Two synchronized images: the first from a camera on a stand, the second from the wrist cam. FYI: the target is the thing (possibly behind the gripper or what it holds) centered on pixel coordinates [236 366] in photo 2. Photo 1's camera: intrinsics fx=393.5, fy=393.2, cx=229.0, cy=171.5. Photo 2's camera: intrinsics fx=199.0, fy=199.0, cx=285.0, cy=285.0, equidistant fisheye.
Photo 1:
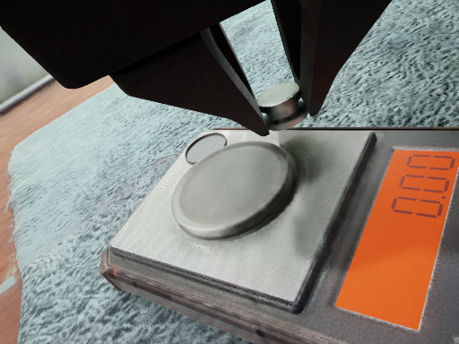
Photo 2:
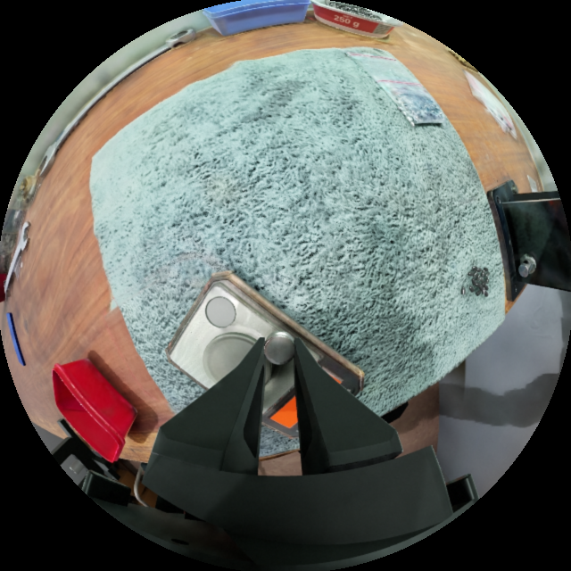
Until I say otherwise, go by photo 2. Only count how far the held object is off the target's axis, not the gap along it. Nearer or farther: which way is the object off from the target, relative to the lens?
Nearer
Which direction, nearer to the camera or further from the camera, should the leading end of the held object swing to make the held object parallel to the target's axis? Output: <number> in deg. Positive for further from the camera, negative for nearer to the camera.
-4
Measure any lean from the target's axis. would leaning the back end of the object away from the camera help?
yes
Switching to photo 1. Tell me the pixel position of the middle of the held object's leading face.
x=286, y=118
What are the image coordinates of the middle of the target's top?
x=228, y=182
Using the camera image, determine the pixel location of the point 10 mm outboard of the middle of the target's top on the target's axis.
x=216, y=161
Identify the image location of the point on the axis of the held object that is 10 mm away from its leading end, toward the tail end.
x=278, y=95
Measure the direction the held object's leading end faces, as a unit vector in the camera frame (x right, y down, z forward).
[0.40, 0.76, 0.51]
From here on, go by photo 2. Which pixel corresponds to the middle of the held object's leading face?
x=279, y=344
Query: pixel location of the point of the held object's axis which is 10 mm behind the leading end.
x=279, y=350
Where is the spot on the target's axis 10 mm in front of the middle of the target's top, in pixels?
x=232, y=375
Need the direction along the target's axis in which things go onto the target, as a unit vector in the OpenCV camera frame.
[-0.01, -0.12, 0.99]
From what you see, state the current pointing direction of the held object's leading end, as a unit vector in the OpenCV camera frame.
[-0.01, -0.04, 1.00]
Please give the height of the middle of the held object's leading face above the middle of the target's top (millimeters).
3.6
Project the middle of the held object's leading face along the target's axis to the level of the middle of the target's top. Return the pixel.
x=279, y=341
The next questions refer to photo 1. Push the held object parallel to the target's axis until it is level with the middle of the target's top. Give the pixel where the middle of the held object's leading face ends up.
x=289, y=126
